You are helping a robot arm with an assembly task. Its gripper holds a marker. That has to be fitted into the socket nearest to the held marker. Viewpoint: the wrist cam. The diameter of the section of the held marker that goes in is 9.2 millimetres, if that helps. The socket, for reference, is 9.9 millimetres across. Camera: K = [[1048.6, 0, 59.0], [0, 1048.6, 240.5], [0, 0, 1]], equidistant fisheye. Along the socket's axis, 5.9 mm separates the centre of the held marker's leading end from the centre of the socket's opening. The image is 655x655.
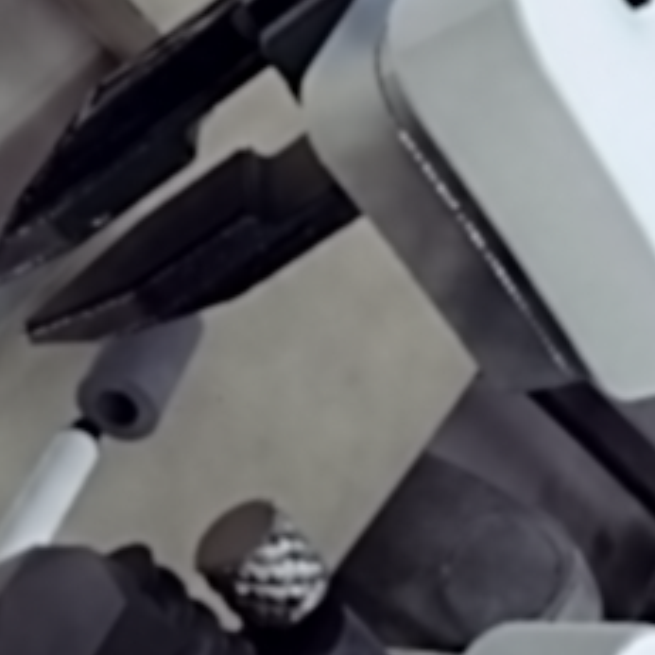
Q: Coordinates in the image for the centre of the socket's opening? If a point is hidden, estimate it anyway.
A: (116, 408)
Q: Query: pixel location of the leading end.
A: (86, 429)
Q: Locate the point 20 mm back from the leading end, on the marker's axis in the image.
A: (48, 494)
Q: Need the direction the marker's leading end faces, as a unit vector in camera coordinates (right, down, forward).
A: [0.40, -0.52, 0.76]
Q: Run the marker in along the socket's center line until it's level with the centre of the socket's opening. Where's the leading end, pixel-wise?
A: (97, 411)
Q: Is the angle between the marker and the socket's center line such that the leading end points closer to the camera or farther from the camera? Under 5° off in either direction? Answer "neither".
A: neither
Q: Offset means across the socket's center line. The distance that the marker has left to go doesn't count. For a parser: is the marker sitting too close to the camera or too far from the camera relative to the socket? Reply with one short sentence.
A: It is too far from the camera.
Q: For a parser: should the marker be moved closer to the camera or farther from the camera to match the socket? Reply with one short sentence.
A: It should be moved closer to the camera.
